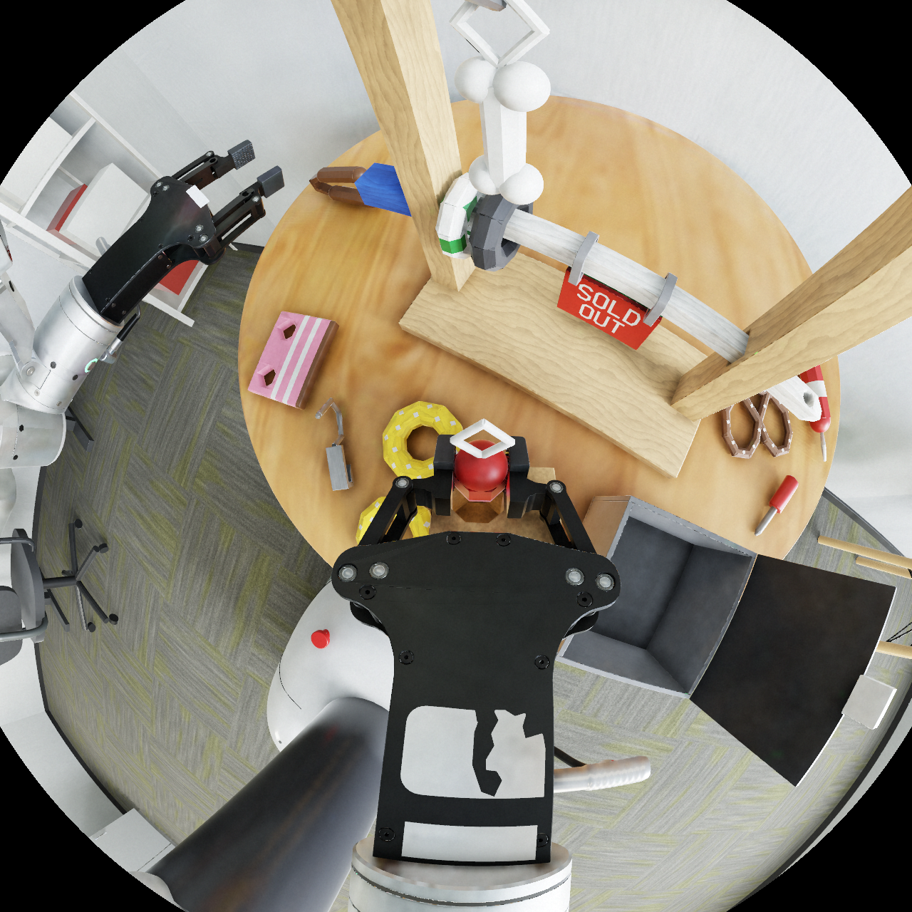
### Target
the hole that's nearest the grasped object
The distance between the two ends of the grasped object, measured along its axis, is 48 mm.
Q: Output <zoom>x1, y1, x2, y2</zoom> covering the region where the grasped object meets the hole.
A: <zoom>330, 340, 590, 600</zoom>
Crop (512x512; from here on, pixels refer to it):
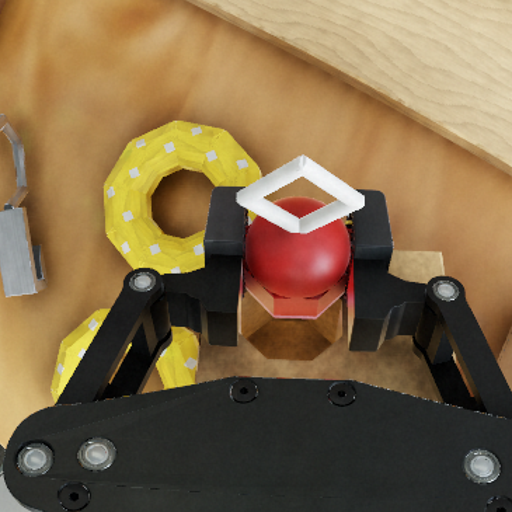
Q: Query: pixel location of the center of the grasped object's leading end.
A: (296, 272)
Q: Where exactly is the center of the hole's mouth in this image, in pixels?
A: (290, 315)
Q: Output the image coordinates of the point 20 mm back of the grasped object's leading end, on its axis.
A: (298, 234)
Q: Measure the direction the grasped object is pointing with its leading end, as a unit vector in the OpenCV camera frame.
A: [0.04, 0.43, 0.90]
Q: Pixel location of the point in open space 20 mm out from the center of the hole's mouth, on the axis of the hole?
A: (295, 259)
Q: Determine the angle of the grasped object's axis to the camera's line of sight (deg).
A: 22.1
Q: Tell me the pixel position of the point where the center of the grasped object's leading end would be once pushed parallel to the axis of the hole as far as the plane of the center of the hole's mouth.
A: (295, 286)
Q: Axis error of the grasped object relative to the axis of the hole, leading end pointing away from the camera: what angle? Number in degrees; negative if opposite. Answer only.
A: 15.8
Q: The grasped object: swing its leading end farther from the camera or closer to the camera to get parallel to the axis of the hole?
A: closer
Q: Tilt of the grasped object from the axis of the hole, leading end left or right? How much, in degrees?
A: 0.4° right
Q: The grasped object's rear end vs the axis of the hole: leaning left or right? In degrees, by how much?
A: 0.4° left
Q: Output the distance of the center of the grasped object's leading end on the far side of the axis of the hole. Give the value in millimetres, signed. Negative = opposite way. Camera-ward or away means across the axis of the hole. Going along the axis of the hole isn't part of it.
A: 8.3
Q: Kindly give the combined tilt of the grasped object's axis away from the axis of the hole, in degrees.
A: 15.8
